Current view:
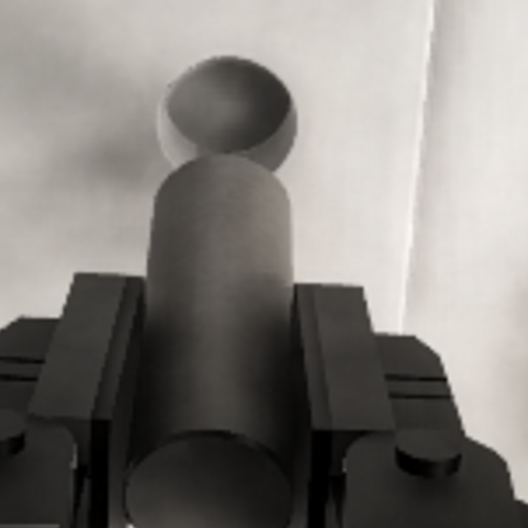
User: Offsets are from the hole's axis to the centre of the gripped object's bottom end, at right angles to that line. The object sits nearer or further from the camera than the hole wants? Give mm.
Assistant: Further, 6 mm.
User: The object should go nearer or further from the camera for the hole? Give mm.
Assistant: Nearer, 6 mm.
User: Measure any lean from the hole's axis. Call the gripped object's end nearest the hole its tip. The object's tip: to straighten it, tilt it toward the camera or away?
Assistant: Away, by 11°.
